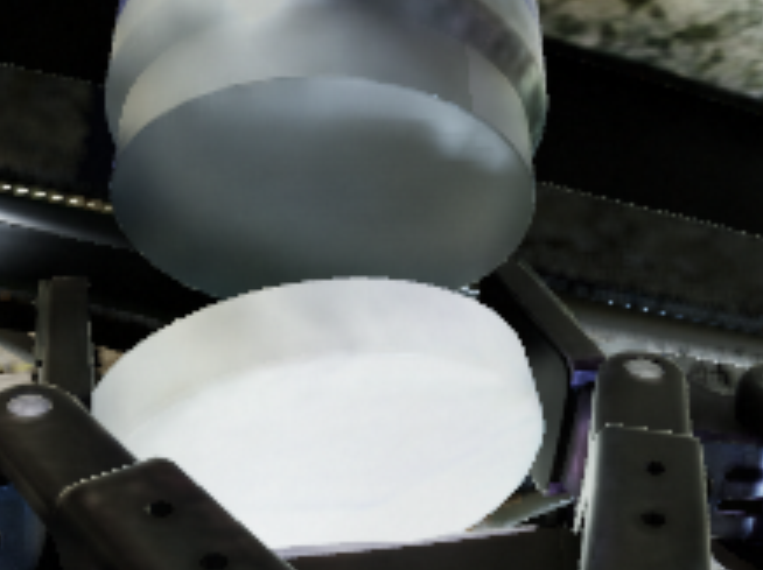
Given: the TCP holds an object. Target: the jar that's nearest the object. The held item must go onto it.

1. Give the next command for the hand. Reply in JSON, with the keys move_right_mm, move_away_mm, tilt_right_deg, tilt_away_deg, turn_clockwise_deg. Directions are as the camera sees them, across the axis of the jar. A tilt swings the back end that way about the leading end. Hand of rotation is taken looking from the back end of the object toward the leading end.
{"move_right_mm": 0.5, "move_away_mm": -23.1, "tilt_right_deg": -12, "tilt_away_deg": 10, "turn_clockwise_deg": 0}

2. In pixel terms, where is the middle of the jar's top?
[322, 218]

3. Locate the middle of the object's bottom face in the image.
[308, 424]

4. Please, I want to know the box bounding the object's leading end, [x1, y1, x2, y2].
[81, 276, 526, 527]

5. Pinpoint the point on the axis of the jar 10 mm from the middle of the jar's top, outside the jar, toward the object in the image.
[319, 283]

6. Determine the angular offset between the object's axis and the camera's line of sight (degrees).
59

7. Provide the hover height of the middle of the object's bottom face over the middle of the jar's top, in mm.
21

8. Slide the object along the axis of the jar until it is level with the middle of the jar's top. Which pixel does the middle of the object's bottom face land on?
[315, 299]
